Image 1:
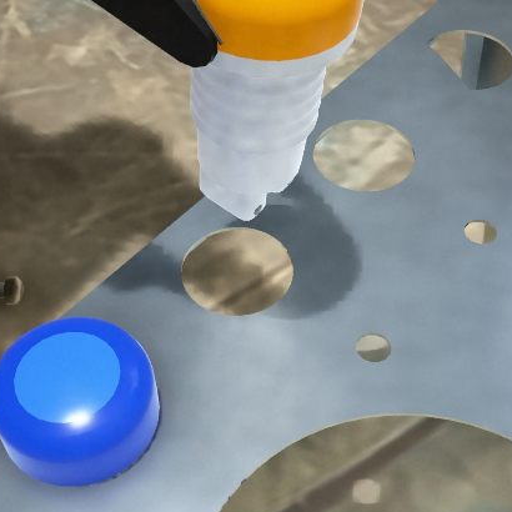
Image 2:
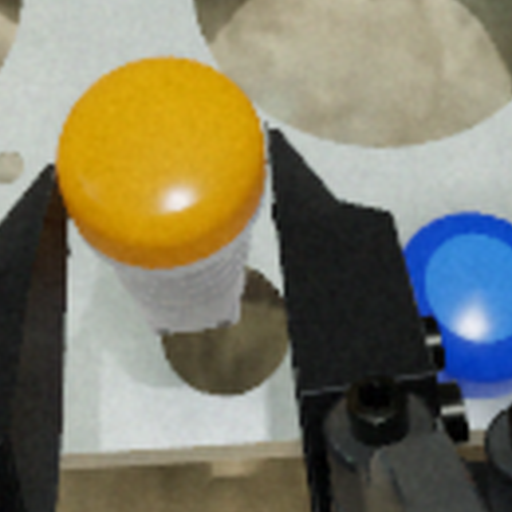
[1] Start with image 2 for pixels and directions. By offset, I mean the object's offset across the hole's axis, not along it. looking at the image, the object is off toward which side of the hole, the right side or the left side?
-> the left side

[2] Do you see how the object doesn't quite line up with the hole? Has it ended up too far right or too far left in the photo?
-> It's ended up too far left.

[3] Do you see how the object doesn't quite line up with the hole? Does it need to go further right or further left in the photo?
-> It needs to go further right.

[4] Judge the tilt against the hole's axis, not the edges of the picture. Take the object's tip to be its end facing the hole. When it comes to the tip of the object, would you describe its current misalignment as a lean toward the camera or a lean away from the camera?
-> Toward

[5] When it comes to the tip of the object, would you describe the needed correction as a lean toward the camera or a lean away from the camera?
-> Away
